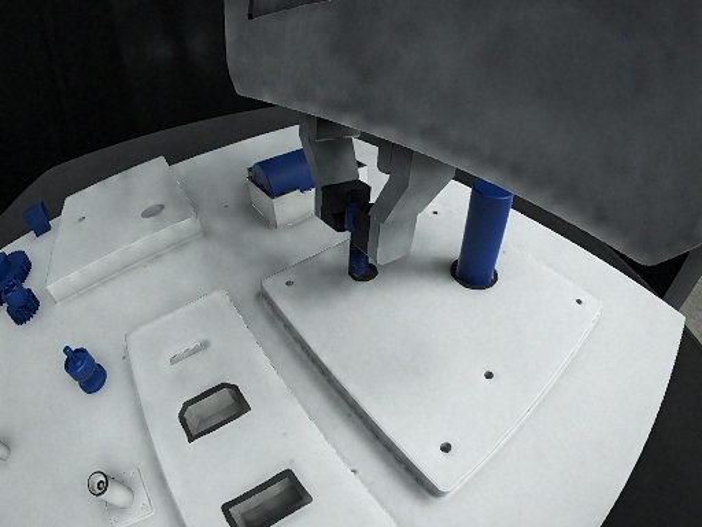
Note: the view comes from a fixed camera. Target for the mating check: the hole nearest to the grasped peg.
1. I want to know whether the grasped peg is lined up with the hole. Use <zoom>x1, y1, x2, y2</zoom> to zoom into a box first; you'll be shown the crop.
<zoom>270, 190, 410, 330</zoom>
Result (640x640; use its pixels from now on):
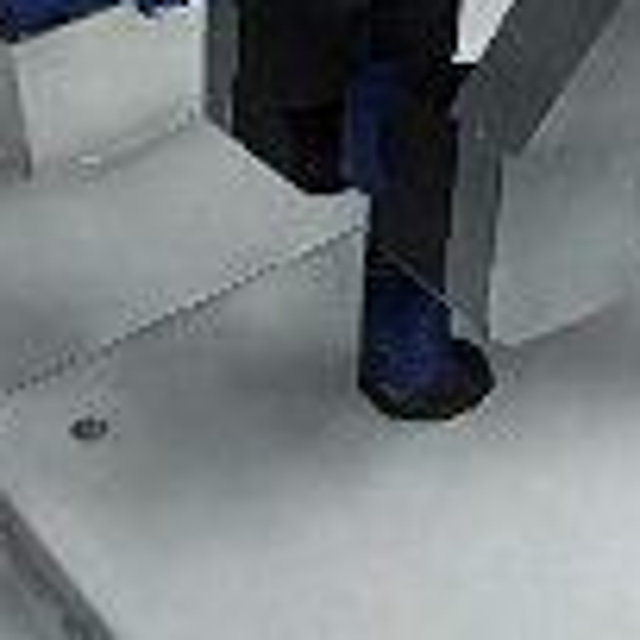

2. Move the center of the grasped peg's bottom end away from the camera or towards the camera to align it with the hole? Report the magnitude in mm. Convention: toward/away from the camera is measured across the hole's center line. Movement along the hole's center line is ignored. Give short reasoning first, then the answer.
Leading end at [402, 364], hole at [425, 375]
Gap along the axis ≈ 2.3 mm
Pushed straight in, it lands at [402, 383]
Its miss has a component of 7.6 px towards the camera
Scale that way ≈ 6.99 px/mm
Offset = 7.6 / 6.99 = 1.1 mm
=> Away, 1.1 mm

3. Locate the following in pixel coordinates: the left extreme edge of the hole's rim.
[378, 376]

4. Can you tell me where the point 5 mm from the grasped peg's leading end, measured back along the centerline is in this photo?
[405, 320]

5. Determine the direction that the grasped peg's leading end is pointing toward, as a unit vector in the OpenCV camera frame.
[-0.05, 0.81, 0.58]

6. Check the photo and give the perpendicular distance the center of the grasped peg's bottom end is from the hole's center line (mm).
2.4 mm
